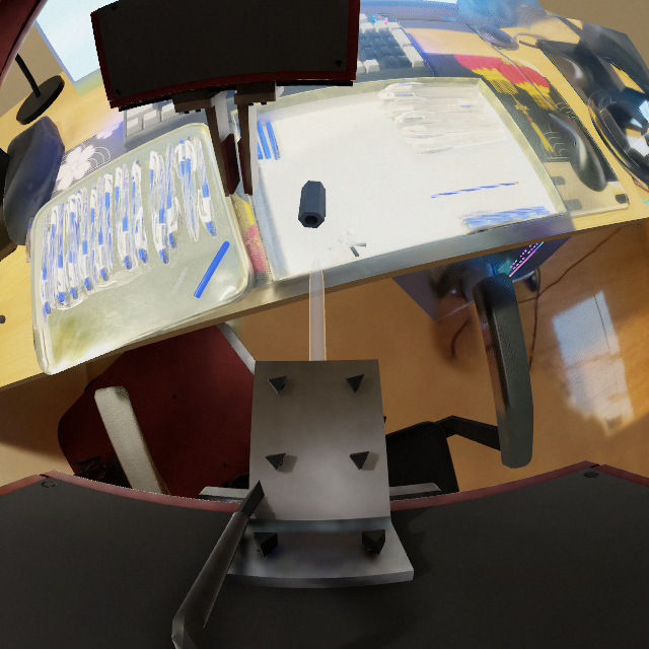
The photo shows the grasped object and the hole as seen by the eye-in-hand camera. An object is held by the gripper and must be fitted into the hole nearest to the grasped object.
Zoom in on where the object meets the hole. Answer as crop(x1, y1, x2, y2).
crop(260, 190, 370, 300)
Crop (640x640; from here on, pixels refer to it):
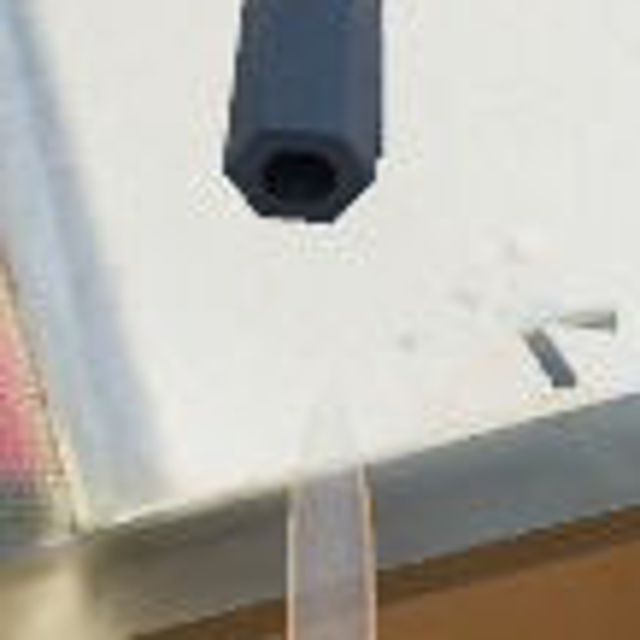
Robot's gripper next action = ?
Swing the object's tail end 3° left, pivoting on its leading end. Shift the object 5.2 mm left and 2.3 mm to the far side. Then slide it straight in.
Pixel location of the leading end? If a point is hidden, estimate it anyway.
[328, 402]
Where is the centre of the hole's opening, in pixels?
[298, 177]
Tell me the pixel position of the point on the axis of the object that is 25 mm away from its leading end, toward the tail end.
[330, 594]
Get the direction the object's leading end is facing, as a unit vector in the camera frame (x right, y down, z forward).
[-0.02, -0.89, 0.45]
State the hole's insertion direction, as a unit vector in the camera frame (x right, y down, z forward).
[0.03, -0.90, 0.44]
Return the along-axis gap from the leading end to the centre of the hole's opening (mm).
36.5 mm
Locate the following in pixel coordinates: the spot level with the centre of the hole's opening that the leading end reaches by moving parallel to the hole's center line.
[342, 166]
